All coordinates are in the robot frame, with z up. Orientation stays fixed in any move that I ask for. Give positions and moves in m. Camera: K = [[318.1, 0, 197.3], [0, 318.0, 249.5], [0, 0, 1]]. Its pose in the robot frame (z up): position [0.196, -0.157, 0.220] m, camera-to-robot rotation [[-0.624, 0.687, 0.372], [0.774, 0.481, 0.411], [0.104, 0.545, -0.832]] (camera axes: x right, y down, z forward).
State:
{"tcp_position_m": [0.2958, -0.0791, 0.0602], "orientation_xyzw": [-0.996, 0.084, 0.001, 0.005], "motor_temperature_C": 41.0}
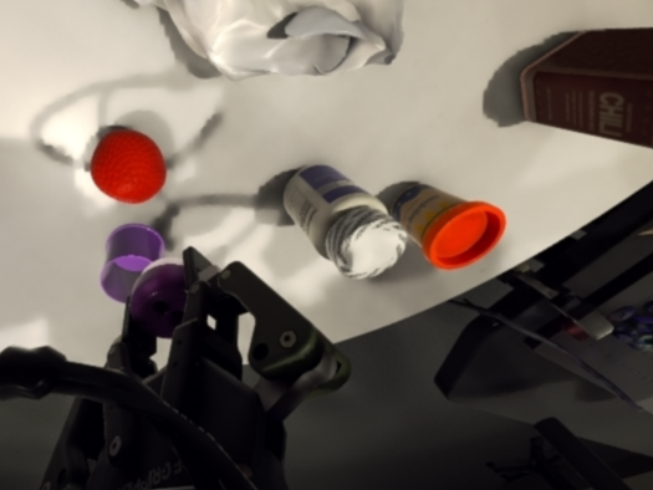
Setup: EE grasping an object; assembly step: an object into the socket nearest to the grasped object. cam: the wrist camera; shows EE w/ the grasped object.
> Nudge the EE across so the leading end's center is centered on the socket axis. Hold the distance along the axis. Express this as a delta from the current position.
[0.0262, -0.0136, 0.0000]

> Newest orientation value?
[-0.996, 0.084, 0.001, 0.005]
